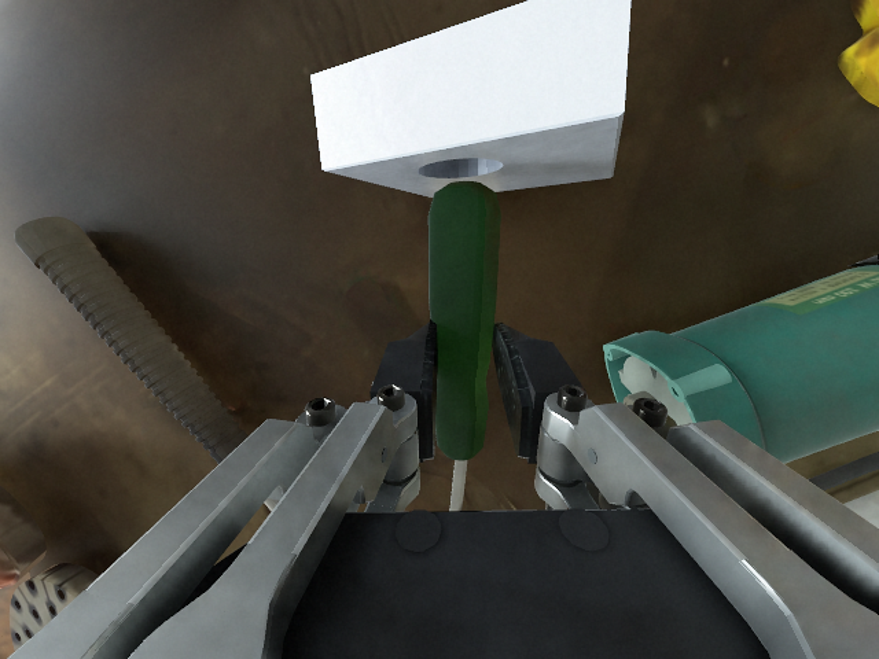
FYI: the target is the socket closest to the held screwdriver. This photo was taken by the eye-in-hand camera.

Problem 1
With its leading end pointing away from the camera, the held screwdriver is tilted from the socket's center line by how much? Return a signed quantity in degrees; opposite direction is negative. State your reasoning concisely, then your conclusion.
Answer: Leading end at (466, 184)
50 mm back along its center line: (460, 330)
If it were straight, that would be at (471, 329)
The difference has a component of 1.6 px toward the camera
At about 0.63 px/mm, that's 1.6 / 0.63 = 2.5 mm
Its back end leans asin(2.5 / 50) = 3° that way, so its leading end points away from the camera
Final answer: 3
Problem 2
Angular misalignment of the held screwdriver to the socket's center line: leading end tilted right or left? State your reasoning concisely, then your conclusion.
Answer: Leading end at (466, 184)
50 mm back along its center line: (460, 330)
If it were straight, that would be at (471, 329)
The difference has a component of 10.8 px left
At about 2.74 px/mm, that's 10.8 / 2.74 = 3.9 mm
Its back end leans asin(3.9 / 50) = 4° that way, so its leading end points right
Final answer: Right
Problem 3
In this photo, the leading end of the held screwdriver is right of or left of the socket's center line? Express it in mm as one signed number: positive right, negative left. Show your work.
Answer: Leading end at (466, 184), socket at (459, 169)
Gap along the axis ≈ 4.8 mm
Pushed straight in, it lands at (465, 169)
Its miss has a component of 5.8 px right
Scale that way ≈ 3.02 px/mm
Offset = 5.8 / 3.02 = 1.9 mm
Final answer: 1.9
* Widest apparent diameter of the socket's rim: 86 px
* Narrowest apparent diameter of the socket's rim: 19 px
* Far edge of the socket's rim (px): (460, 177)
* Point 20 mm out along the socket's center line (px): (462, 231)
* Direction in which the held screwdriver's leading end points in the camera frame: [0.03, -0.98, -0.18]
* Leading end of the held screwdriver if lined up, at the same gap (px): (460, 184)
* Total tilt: 5°
